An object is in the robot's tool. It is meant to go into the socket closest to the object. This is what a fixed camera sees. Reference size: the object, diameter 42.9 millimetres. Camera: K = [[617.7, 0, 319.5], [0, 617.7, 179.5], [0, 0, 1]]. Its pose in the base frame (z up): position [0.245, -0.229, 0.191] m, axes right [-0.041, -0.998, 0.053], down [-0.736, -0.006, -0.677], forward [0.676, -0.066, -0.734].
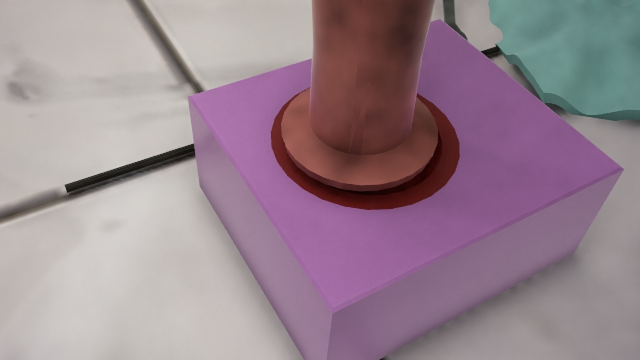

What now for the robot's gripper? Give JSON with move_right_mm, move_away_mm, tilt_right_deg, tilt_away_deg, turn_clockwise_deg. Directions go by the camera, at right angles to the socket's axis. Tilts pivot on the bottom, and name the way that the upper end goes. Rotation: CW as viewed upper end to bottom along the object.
{"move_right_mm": 1.9, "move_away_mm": 2.7, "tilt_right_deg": 1, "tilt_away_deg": 0, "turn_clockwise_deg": 0}

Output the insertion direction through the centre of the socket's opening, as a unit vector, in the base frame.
[0.00, 0.00, -1.00]

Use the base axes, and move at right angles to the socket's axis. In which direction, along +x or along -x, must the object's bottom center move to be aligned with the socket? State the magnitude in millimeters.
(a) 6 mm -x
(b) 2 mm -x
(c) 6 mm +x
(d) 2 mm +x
d

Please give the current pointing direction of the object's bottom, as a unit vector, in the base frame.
[0.00, -0.03, -1.00]

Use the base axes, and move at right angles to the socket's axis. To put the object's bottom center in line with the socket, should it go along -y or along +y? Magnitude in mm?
2 mm -y

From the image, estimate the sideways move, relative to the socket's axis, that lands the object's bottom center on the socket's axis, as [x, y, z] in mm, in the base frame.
[2.3, -2.4, 0.0]

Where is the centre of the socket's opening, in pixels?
x=365, y=137

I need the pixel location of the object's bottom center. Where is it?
x=358, y=134

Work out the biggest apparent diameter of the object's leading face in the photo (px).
153

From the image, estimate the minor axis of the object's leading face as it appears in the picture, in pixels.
105

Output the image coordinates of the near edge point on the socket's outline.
x=357, y=194

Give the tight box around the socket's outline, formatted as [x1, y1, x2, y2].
[288, 88, 442, 195]

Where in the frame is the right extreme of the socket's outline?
x=442, y=147

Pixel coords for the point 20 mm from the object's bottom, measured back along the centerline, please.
x=364, y=77

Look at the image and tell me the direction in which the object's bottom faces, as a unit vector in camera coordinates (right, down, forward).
[-0.03, 0.67, 0.74]

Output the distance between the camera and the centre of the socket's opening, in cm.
17.7 cm

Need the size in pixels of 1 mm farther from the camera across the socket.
2.4

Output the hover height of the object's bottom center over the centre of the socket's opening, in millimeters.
3

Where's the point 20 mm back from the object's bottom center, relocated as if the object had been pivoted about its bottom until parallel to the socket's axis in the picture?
x=366, y=77

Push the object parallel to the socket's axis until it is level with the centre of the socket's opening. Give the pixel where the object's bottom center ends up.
x=357, y=143

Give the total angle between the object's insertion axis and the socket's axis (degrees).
1.5
